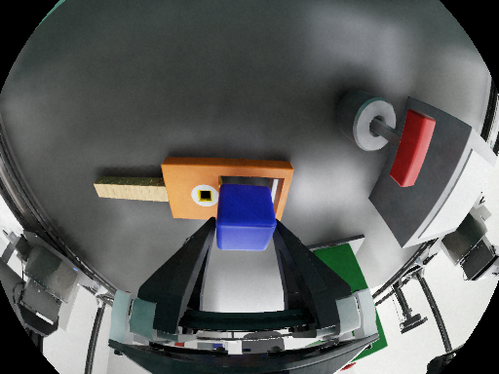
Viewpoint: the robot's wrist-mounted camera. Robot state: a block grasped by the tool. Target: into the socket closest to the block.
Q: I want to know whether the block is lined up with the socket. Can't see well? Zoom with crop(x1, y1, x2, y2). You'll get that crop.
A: crop(180, 140, 320, 280)
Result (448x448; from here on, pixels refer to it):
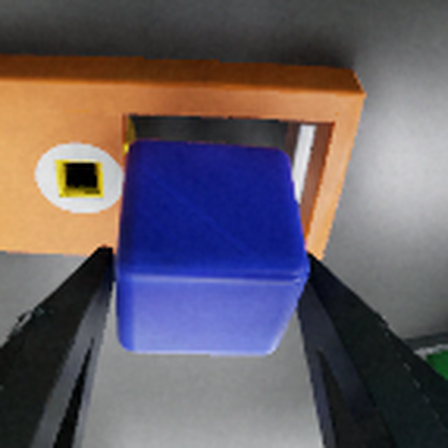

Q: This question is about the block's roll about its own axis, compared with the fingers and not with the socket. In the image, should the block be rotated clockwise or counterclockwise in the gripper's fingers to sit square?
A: counterclockwise

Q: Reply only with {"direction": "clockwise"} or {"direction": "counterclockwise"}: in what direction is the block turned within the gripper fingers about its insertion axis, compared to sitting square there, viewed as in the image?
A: {"direction": "clockwise"}

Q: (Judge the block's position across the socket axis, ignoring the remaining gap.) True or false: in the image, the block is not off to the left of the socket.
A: False

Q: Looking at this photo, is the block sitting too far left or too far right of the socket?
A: It's sitting too far left.

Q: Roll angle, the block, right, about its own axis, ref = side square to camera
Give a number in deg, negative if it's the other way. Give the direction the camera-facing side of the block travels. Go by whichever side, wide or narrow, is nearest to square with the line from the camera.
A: 7

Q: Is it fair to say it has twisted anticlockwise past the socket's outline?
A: No

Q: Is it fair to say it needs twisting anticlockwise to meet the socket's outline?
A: Yes

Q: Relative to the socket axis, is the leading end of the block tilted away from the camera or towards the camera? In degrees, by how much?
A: 7° towards

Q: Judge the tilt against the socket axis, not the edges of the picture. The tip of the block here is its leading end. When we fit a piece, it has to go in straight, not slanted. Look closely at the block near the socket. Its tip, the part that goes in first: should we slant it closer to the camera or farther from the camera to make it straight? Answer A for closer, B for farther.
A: B
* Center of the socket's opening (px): (222, 184)
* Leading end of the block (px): (202, 190)
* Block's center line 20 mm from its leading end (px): (204, 249)
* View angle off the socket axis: 40°
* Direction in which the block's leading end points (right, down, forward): [-0.05, -0.68, 0.73]
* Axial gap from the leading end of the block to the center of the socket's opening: 5.0 mm
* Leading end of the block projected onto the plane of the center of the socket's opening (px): (201, 178)
